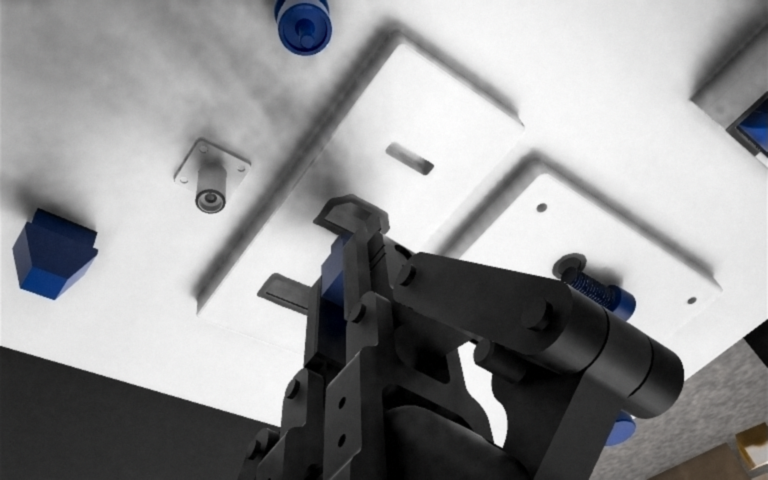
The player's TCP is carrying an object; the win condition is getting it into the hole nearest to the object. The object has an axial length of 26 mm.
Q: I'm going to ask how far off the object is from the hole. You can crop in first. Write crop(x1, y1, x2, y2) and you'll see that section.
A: crop(280, 200, 390, 310)
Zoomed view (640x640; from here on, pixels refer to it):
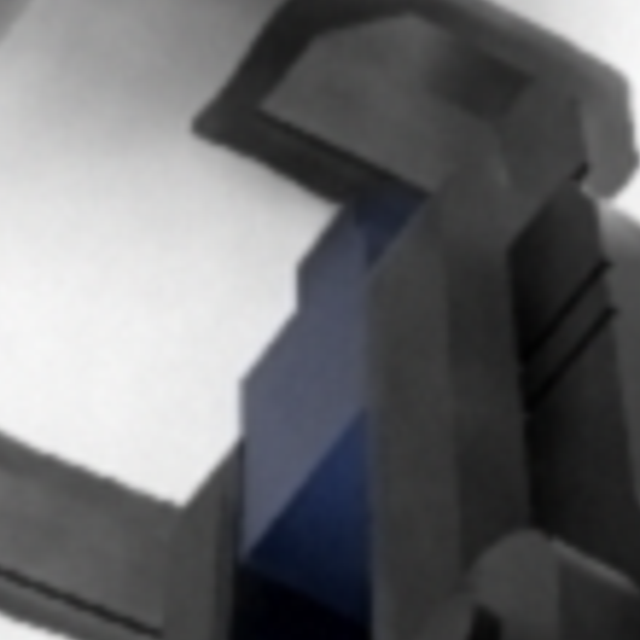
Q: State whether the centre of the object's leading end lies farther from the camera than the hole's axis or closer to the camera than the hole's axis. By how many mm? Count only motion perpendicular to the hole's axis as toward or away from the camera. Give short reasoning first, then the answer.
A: Leading end at (459, 283), hole at (444, 122)
Gap along the axis ≈ 5.1 mm
Pushed straight in, it lands at (447, 226)
Its miss has a component of 102.3 px farther from the camera
Scale that way ≈ 14.1 px/mm
Offset = 102.3 / 14.1 = 7.3 mm
Answer: Farther, 7.3 mm
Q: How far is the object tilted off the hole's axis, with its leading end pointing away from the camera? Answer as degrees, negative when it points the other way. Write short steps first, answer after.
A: If it were straight, the object would be seen about 40° from end-on
It's seen about 33° from end-on
Its tail end leans 40 - 33 = 7° closer to the camera, so its leading end points farther from the camera
Answer: 7
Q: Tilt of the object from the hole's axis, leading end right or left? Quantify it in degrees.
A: Right, 4 degrees
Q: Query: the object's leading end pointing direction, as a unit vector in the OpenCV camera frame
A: [-0.07, -0.54, 0.84]
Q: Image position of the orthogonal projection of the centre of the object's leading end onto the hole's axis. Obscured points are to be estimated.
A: (456, 178)
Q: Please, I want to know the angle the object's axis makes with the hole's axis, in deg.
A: 8 degrees
